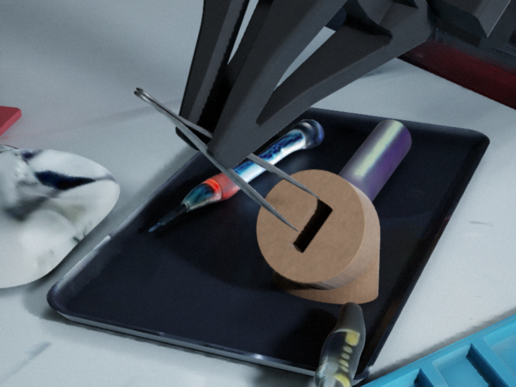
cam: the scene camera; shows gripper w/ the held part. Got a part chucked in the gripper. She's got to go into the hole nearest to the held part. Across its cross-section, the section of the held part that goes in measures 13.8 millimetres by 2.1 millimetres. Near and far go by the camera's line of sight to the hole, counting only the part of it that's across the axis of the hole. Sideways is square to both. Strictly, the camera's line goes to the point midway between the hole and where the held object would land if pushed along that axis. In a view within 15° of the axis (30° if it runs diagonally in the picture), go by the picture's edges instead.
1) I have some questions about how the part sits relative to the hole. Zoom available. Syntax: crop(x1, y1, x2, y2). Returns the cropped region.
crop(220, 150, 380, 310)
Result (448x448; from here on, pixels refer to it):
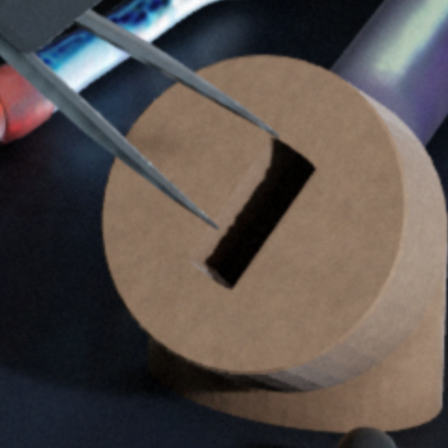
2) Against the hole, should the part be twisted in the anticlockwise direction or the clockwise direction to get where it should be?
clockwise
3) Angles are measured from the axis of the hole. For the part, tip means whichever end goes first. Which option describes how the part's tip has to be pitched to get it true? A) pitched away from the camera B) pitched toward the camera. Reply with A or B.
A
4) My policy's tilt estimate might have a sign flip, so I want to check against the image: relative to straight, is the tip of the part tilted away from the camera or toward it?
The tip is tilted toward the camera.
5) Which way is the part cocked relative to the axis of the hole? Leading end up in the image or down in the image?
Down
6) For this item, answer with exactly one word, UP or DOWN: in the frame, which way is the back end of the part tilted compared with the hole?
UP
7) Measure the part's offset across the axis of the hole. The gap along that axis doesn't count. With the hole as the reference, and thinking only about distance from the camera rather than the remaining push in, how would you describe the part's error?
Closer to the camera than the target
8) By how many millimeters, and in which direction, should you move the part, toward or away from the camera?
2.1 mm away from the camera
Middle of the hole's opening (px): (251, 213)
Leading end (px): (247, 182)
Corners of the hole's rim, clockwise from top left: (273, 134), (317, 166), (230, 292), (185, 259)
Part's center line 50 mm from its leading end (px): (102, 75)
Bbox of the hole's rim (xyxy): [185, 134, 317, 292]
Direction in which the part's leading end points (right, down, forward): [0.35, 0.25, 0.90]
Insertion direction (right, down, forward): [0.34, 0.18, 0.92]
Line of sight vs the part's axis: 23.5°
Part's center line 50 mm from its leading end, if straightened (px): (109, 107)
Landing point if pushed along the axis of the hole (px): (277, 198)
